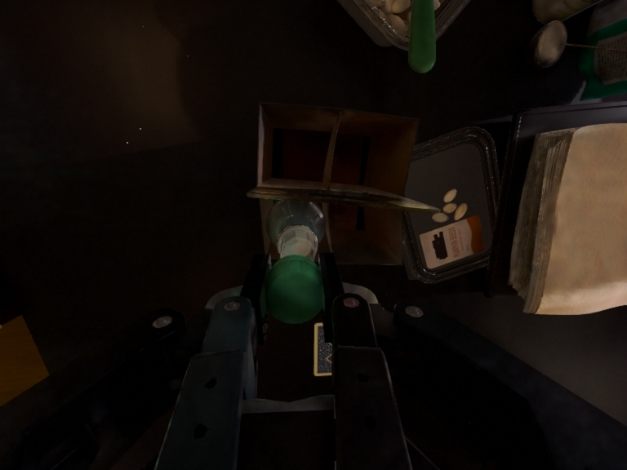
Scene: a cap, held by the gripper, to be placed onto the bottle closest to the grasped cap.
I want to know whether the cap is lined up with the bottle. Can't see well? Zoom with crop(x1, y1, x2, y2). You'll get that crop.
crop(220, 210, 340, 330)
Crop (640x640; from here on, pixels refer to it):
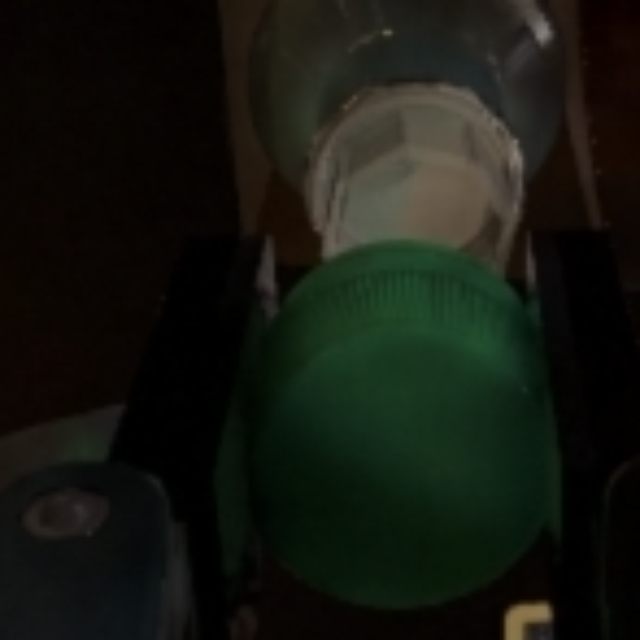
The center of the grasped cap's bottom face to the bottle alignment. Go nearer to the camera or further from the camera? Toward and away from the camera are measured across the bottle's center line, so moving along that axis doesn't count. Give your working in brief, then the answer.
Leading end at (402, 367), bottle at (419, 238)
Gap along the axis ≈ 22.5 mm
Pushed straight on, it lands at (400, 274)
Its miss has a component of 35.0 px further from the camera
Scale that way ≈ 8.87 px/mm
Offset = 35.0 / 8.87 = 3.9 mm
Answer: Nearer
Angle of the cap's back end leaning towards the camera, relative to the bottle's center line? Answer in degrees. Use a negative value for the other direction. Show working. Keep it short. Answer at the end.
If it were straight, the cap would be seen about 26° from end-on
It's seen about 26° from end-on
Its back end leans 26 - 26 = 0°
Answer: 0
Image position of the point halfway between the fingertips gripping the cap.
(404, 319)
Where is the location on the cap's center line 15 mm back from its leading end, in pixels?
(400, 450)
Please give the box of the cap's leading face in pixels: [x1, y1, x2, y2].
[264, 238, 540, 489]
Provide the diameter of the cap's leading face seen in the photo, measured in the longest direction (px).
276 px
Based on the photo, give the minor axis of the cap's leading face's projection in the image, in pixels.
250 px
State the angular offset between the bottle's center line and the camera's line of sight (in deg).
20°
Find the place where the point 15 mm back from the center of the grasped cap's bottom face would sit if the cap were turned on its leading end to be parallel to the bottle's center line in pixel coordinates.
(405, 449)
